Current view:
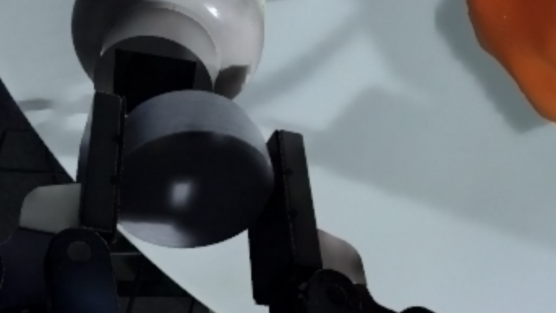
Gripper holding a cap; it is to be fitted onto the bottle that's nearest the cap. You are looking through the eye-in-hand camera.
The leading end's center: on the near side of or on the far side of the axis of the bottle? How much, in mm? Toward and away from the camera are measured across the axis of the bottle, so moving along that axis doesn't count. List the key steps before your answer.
Leading end at (184,148), bottle at (152,88)
Gap along the axis ≈ 14.2 mm
Pushed straight on, it lands at (191,113)
Its miss has a component of 16.4 px to the far side
Scale that way ≈ 2.98 px/mm
Offset = 16.4 / 2.98 = 5.5 mm
Answer: far side, 5.5 mm
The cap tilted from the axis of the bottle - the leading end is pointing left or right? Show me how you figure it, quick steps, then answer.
Leading end at (184,148)
10 mm back along its center line: (188,176)
If it were straight, that would be at (179,175)
The difference has a component of 8.6 px right
At about 4.16 px/mm, that's 8.6 / 4.16 = 2.1 mm
Its back end leans asin(2.1 / 10) = 12° that way, so its leading end points left
Answer: left
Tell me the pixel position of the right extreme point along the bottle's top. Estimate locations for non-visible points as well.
(212,101)
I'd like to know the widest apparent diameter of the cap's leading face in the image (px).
144 px
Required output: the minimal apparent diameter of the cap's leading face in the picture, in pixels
107 px
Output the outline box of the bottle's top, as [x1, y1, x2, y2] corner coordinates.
[93, 35, 213, 135]
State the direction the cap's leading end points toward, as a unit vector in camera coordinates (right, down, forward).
[-0.05, -0.67, 0.74]
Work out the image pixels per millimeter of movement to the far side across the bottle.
3.1
